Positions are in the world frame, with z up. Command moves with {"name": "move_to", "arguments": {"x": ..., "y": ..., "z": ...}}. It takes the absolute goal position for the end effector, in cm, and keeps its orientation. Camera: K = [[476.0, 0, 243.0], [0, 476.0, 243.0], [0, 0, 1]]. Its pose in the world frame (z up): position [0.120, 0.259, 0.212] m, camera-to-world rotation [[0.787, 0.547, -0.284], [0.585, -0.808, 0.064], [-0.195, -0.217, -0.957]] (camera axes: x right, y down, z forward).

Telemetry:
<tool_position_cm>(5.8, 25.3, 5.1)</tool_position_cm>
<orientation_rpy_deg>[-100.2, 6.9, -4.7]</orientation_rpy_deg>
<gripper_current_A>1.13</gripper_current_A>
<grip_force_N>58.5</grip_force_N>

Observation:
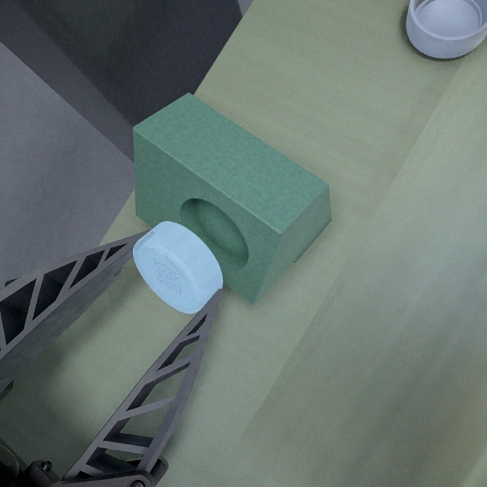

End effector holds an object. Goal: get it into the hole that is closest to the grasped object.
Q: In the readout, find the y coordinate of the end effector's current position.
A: 25.3
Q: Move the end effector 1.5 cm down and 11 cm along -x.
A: {"name": "move_to", "arguments": {"x": -5.2, "y": 25.3, "z": 3.6}}
